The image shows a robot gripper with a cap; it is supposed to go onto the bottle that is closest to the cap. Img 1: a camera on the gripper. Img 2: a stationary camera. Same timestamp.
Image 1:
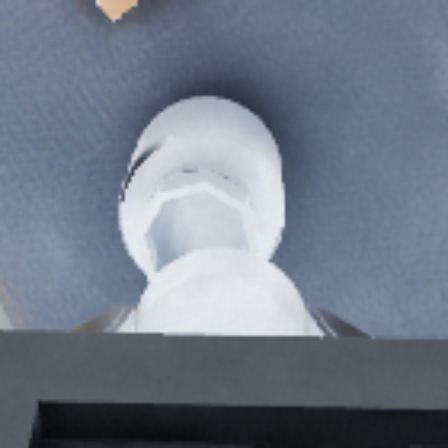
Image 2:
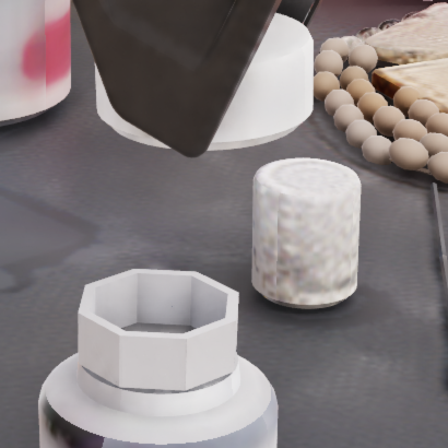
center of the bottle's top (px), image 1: [197, 242]
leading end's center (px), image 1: [221, 332]
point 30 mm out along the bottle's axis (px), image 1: [189, 324]
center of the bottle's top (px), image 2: [159, 302]
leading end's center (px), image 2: [205, 117]
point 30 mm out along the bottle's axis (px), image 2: [163, 82]
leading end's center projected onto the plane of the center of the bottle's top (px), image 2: [200, 293]
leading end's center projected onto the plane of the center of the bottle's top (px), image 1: [223, 265]

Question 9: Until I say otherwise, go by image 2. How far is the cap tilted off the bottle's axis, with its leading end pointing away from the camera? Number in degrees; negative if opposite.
-1.0

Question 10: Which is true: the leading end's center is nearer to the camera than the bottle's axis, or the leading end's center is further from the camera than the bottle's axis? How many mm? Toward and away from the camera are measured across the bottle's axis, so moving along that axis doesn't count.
3.2 mm further

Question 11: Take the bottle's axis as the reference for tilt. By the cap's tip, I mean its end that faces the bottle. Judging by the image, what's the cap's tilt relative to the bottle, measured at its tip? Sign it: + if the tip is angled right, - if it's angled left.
2.2°

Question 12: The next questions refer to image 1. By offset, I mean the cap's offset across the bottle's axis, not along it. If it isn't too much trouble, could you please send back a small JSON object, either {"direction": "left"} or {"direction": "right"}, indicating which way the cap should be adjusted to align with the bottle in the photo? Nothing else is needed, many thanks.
{"direction": "left"}

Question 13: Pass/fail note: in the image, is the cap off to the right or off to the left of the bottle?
Off to the right
